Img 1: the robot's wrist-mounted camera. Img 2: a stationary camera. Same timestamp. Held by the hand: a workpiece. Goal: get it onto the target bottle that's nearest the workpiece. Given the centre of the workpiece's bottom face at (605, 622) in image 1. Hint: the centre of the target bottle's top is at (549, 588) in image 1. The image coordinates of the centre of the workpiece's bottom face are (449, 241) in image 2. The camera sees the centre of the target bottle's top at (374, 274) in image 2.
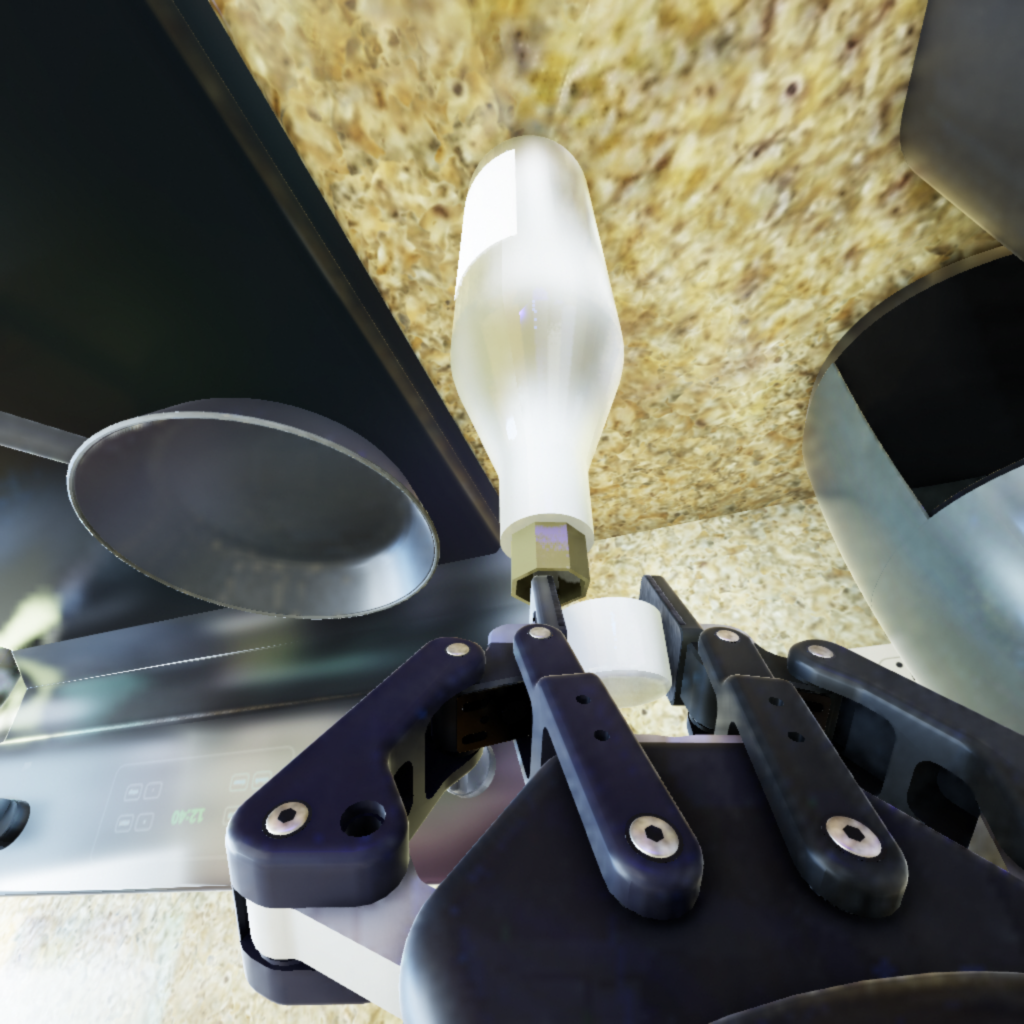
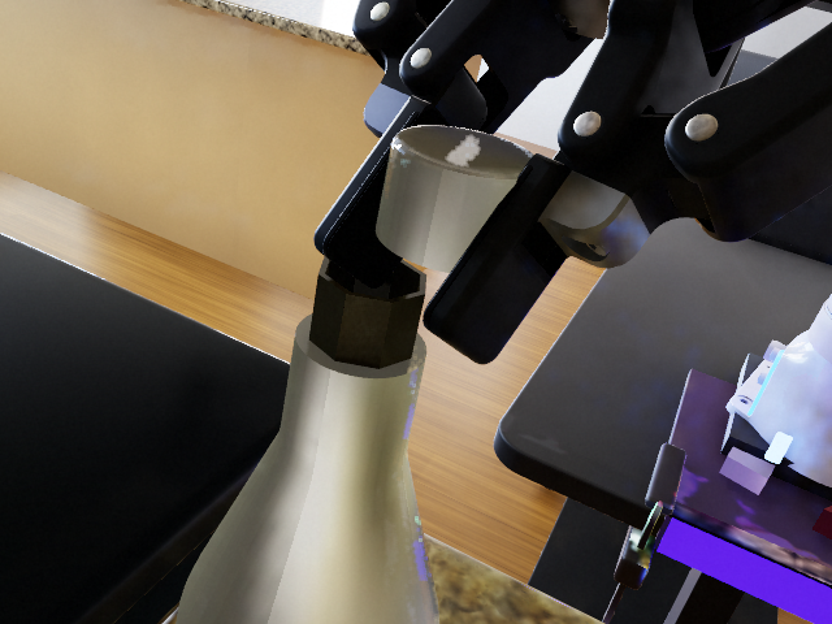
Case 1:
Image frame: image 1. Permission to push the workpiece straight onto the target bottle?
No. Move the workpiece 15 mm left and 3 mm farther from the camera. Then guide it straight on.
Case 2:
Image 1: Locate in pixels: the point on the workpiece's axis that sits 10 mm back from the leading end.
(609, 656)
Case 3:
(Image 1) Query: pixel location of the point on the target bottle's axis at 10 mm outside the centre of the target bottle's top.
(551, 618)
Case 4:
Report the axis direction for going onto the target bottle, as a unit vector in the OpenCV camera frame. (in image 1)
[-0.01, -0.79, 0.62]
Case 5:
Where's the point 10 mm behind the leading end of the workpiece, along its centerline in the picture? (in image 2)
(459, 195)
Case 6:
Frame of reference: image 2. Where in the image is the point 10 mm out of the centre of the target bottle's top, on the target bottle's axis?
(381, 232)
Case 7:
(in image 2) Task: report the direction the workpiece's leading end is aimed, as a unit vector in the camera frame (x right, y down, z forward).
[-0.18, 0.86, 0.48]
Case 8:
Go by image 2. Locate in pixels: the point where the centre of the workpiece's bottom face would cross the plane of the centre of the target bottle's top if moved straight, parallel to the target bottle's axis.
(435, 299)
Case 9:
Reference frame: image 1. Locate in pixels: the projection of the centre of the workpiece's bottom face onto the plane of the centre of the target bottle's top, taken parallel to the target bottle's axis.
(600, 580)
